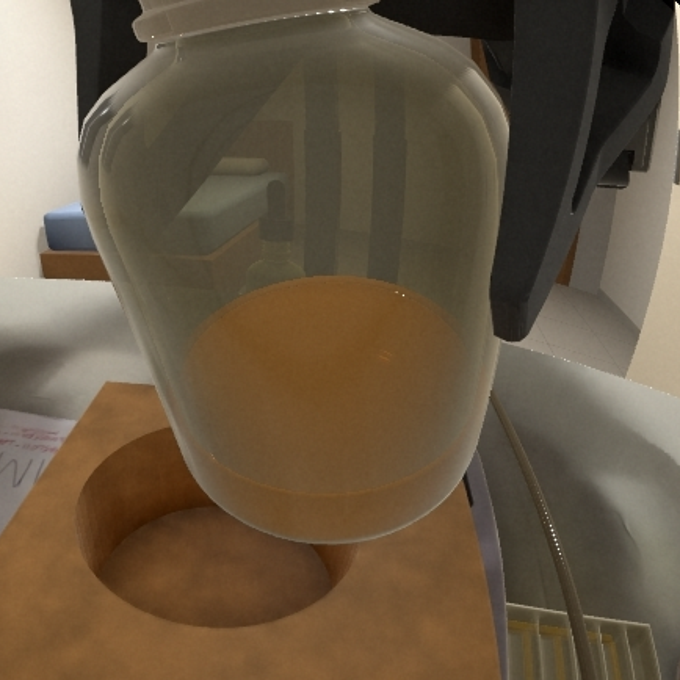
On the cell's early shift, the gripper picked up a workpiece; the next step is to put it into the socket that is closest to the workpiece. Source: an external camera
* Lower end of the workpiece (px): (328, 418)
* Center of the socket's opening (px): (219, 503)
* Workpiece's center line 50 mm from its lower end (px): (292, 143)
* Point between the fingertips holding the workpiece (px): (267, 255)
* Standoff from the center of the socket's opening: 16 mm
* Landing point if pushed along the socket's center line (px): (316, 486)
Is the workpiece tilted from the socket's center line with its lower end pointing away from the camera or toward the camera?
Away
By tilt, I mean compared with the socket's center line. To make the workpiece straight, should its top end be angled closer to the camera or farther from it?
It should be angled farther from the camera.
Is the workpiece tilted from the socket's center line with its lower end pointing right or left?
Right
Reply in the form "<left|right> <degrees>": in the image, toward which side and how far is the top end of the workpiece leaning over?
left 9.9
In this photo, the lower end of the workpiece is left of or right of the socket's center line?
Right
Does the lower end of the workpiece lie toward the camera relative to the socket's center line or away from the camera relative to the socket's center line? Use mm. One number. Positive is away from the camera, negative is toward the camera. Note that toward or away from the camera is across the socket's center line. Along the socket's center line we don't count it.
8
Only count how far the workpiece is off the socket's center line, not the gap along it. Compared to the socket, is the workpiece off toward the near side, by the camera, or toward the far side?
Toward the far side, 8 mm.
